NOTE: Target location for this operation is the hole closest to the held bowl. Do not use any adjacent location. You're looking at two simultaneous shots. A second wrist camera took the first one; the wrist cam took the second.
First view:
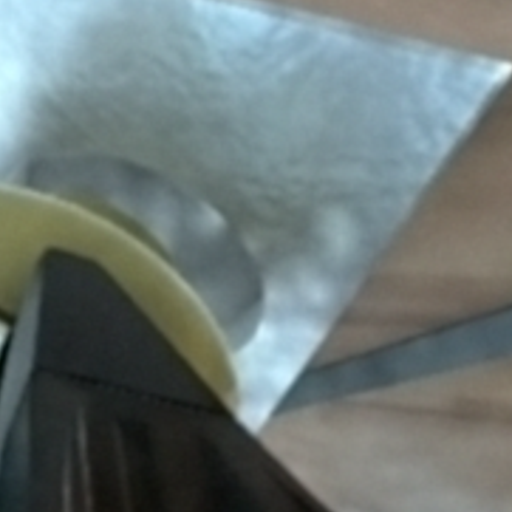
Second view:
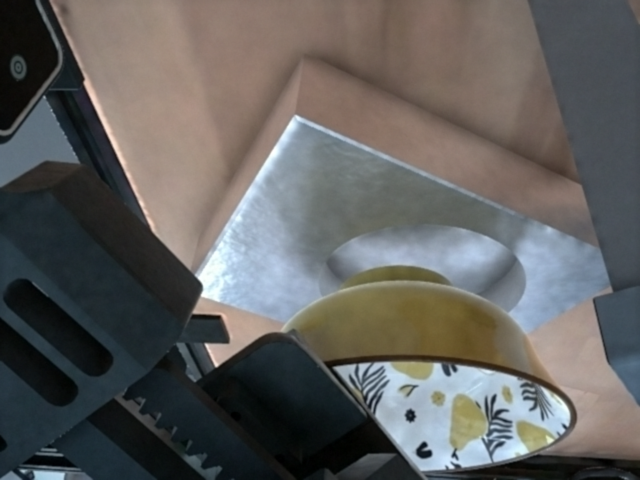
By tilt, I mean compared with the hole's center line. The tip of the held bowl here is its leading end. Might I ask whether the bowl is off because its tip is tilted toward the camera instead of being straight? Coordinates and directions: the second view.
Yes
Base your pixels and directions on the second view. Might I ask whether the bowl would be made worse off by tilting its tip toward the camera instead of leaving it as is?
Yes
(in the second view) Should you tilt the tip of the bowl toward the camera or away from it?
away
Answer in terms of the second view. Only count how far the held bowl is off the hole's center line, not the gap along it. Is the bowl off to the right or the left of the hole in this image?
The left
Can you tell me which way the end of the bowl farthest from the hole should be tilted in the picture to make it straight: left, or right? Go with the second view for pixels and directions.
Left
